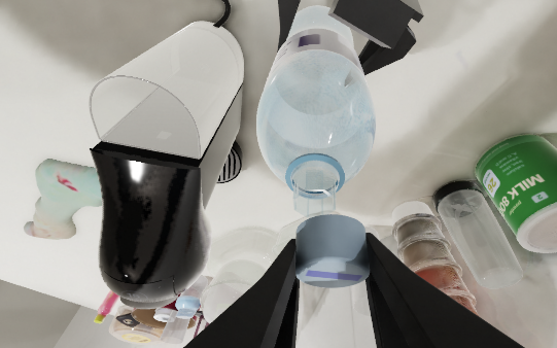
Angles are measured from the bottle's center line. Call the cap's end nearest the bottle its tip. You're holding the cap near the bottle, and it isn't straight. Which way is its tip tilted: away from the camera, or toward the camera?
toward
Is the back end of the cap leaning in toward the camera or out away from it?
away
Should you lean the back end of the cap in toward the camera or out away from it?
toward
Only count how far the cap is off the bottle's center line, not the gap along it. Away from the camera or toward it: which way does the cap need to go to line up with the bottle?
away
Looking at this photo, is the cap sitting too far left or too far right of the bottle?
It's sitting too far right.
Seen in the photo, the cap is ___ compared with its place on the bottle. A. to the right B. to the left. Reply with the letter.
A
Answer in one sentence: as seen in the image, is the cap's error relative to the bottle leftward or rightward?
Its error is rightward.
